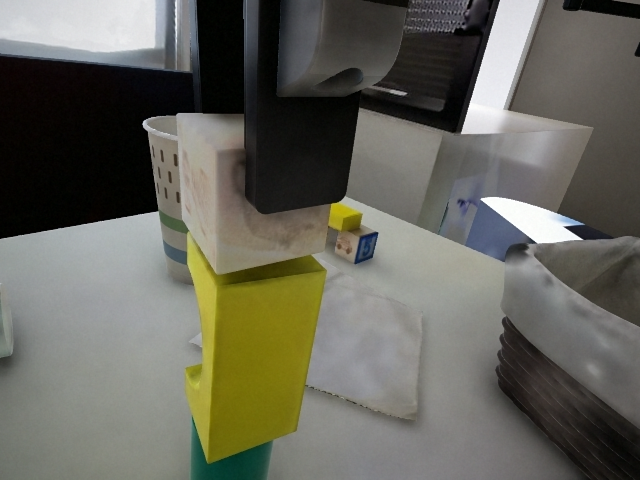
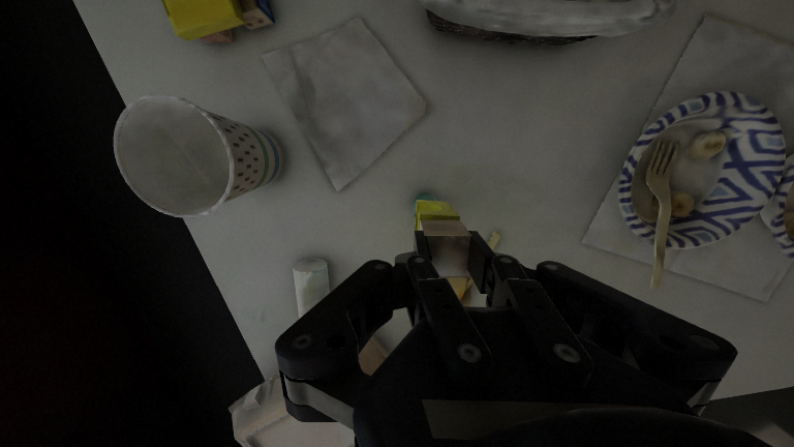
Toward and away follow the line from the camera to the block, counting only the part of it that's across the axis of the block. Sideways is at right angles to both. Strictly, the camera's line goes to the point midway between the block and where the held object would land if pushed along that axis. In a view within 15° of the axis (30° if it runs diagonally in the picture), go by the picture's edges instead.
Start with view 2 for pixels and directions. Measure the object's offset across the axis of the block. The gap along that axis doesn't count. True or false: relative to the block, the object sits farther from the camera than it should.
True
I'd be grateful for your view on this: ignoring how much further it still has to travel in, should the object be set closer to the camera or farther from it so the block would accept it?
closer
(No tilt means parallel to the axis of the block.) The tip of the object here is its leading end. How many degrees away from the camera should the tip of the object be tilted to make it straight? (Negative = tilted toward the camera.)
5°
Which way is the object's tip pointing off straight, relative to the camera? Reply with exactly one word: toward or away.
toward
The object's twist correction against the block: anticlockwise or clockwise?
The twist correction is clockwise.
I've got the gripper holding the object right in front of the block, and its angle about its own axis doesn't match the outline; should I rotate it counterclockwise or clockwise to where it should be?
Rotate it 3° clockwise.
